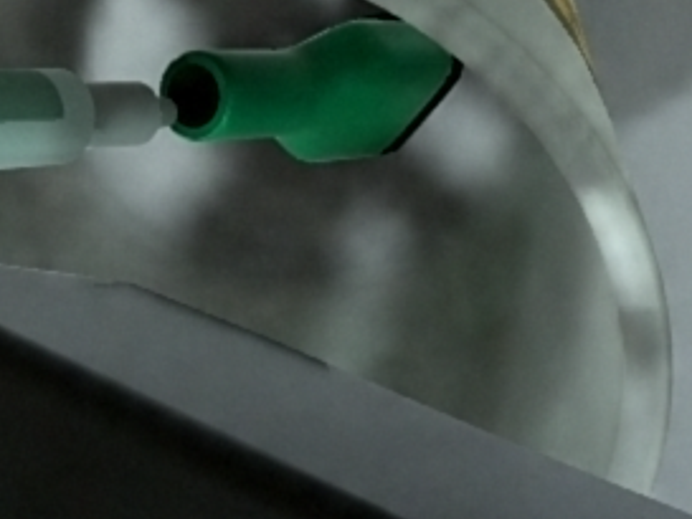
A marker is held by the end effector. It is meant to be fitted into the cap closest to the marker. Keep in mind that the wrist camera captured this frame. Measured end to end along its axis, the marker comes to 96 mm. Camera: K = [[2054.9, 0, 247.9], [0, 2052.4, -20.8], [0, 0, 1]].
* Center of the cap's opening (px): (193, 96)
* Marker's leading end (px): (181, 111)
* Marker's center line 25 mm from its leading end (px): (35, 116)
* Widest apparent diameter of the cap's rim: 64 px
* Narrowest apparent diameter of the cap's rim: 52 px
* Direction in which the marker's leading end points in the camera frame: [0.57, 0.03, 0.82]
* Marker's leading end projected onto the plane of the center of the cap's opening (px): (186, 111)
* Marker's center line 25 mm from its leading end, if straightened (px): (34, 119)

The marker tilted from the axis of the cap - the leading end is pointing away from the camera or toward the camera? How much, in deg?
0°

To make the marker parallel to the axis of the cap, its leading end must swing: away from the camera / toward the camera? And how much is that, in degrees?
0°

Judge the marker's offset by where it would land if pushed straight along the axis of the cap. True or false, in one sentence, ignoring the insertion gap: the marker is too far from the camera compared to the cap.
True, it is too far from the camera.

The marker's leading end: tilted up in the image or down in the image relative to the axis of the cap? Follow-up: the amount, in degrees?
Down, 1°

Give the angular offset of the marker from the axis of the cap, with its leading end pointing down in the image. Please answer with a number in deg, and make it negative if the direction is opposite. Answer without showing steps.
1
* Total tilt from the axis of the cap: 1°
